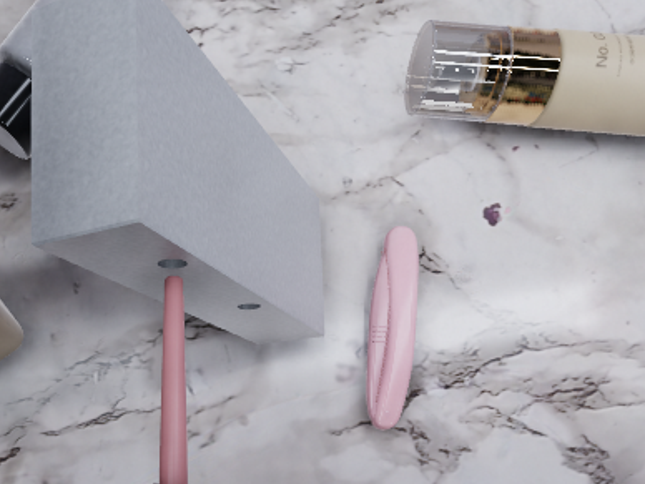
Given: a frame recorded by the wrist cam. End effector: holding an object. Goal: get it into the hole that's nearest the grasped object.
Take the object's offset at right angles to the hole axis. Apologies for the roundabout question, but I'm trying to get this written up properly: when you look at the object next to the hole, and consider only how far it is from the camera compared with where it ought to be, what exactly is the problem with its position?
It's too far from the camera

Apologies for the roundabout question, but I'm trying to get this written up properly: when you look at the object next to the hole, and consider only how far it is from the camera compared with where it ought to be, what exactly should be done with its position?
Move it closer to the camera

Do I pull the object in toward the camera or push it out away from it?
Pull it in toward the camera, 6.3 mm.

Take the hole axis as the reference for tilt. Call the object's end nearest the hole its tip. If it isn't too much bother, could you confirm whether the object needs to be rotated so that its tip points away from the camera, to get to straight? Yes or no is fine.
No

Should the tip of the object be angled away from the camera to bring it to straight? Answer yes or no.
no
